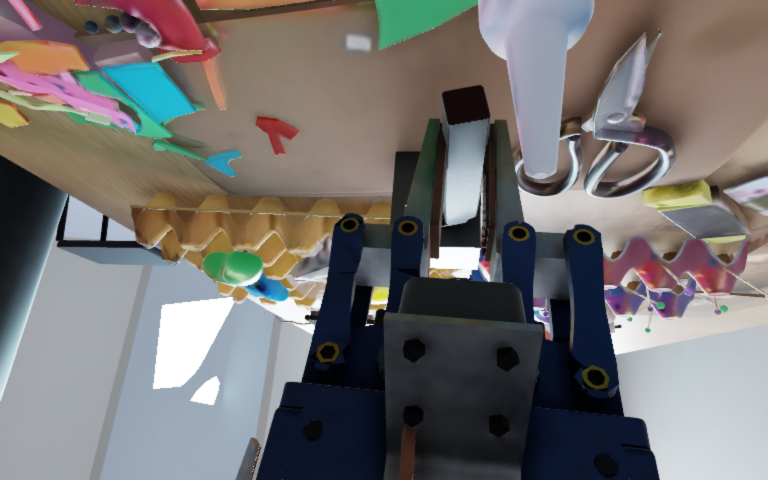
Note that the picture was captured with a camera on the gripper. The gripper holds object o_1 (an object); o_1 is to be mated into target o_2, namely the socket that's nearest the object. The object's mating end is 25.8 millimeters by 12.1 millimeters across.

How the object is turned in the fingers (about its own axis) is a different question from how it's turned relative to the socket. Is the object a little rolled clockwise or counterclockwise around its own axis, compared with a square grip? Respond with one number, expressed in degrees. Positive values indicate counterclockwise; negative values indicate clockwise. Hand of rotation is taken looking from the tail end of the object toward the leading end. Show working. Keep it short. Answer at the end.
Across its leading end, its midline runs from [440, 218] to [465, 213]
Square in the fingers, that would run from [440, 215] to [465, 216]
So it's rolled about 15° counterclockwise
So: 15
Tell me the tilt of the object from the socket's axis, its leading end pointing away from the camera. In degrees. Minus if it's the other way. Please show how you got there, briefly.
If it were straight, the object would be seen about 23° from end-on
It's seen about 16° from end-on
Its tail end leans 23 - 16 = 7° toward the camera, so its leading end points away from the camera
So: 7
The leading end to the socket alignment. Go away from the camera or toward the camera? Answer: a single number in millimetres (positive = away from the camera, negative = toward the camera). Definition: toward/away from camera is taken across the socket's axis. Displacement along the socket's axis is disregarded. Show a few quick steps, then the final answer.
Leading end at [452, 216], socket at [427, 217]
Gap along the axis ≈ 3.0 mm
Pushed straight in, it lands at [453, 217]
Its miss has a component of 3.4 px toward the camera
Scale that way ≈ 1.51 px/mm
Offset = 3.4 / 1.51 = 2.3 mm
So: 2.3
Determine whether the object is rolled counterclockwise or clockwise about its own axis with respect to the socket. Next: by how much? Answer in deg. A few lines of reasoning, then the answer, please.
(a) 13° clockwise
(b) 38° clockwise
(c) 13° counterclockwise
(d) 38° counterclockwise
Across its leading end, its midline runs from [440, 218] to [465, 213]
Matched to the socket, that would run from [440, 215] to [465, 216]
So it's rolled about 13° counterclockwise
So: c
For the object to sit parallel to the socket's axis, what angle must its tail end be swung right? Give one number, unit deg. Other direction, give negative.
-1
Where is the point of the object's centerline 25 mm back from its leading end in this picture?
[453, 203]
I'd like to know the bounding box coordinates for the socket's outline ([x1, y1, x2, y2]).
[402, 204, 452, 229]
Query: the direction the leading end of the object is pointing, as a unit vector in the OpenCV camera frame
[0.13, 0.23, 0.96]
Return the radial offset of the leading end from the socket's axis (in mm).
15.4 mm
